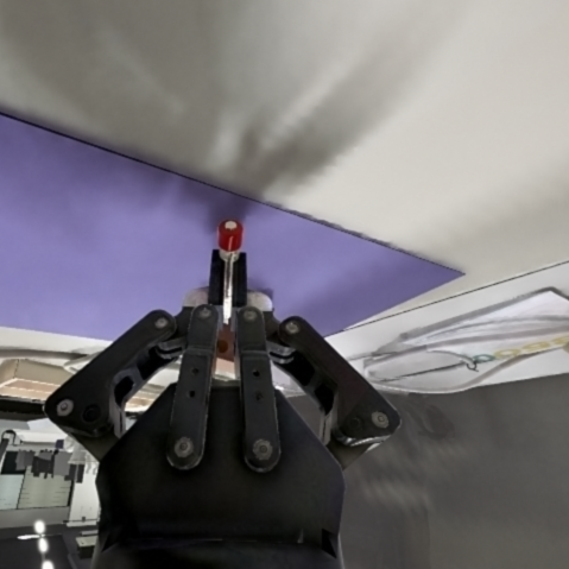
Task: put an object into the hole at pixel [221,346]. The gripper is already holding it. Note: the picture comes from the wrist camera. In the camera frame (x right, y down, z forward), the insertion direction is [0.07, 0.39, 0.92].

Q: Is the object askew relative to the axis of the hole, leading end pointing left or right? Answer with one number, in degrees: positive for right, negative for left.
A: -9

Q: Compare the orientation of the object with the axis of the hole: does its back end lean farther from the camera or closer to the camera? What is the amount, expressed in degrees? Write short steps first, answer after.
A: Leading end at (225, 322)
50 mm back along its center line: (228, 271)
If it were straight, that would be at (217, 285)
The difference has a component of 12.2 px farther from the camera
At about 1.62 px/mm, that's 12.2 / 1.62 = 7.5 mm
Its back end leans asin(7.5 / 50) = 9° that way, so its leading end points closer to the camera
=> 9° farther

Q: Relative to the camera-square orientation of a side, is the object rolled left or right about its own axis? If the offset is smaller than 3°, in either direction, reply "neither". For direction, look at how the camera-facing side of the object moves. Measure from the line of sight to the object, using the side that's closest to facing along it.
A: Left

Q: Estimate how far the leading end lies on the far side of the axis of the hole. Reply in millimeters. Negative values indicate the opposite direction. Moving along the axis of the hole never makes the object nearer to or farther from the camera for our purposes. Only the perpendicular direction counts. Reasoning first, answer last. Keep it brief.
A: Leading end at (225, 322), hole at (221, 346)
Gap along the axis ≈ 26.5 mm
Pushed straight in, it lands at (229, 336)
Its miss has a component of 7.7 px farther from the camera
Scale that way ≈ 1.27 px/mm
Offset = 7.7 / 1.27 = 6.1 mm
=> 6.1

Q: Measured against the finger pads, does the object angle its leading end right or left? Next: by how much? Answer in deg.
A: 0°

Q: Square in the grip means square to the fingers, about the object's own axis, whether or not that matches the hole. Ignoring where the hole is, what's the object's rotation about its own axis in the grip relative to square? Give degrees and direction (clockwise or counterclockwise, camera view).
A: 17° clockwise

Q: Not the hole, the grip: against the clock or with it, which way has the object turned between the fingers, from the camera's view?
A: with

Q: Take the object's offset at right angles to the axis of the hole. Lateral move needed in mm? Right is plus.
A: -7.4 mm

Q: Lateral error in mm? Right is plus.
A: 7.4 mm
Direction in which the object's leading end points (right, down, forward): [-0.05, 0.55, 0.83]
